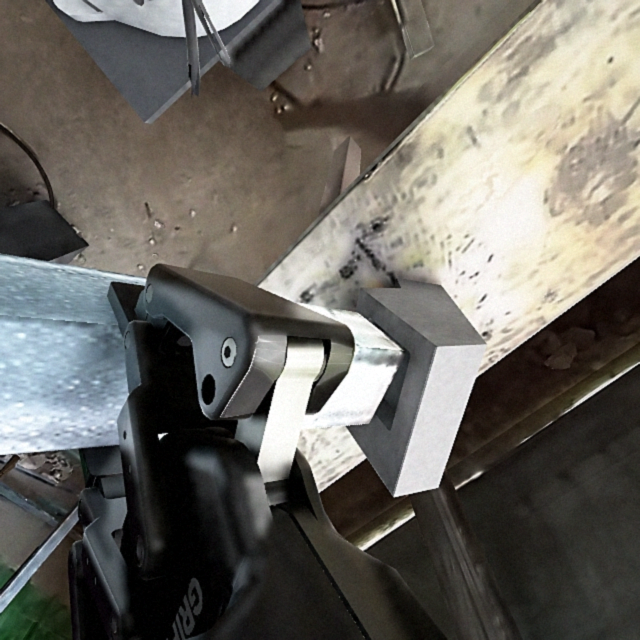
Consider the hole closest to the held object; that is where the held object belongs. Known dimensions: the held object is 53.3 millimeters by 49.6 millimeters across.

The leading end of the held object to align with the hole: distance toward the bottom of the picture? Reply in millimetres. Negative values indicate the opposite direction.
+4.6
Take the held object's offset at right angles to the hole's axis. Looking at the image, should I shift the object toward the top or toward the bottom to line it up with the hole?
Shift it toward the bottom of the image.
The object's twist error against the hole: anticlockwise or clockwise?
The twist error is clockwise.
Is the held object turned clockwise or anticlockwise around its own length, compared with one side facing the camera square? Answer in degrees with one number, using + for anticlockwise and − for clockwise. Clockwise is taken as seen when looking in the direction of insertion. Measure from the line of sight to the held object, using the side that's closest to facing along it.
-32
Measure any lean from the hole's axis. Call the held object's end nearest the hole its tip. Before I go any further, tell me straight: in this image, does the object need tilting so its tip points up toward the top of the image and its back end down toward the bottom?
Yes
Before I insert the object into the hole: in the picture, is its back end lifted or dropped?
Lifted
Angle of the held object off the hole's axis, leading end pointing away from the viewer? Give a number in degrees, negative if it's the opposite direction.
+18
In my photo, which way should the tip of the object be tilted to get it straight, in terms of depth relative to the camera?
Toward the camera
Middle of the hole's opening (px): [379, 372]
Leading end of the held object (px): [361, 366]
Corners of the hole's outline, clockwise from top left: [368, 316], [411, 353], [390, 432], [353, 387]
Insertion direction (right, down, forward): [0.92, -0.01, 0.40]
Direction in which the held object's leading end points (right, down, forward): [0.75, 0.10, 0.65]
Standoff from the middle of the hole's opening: 13.4 mm
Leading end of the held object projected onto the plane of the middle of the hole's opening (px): [379, 365]
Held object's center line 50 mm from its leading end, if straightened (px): [286, 371]
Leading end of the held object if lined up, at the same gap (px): [360, 373]
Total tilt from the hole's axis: 19°
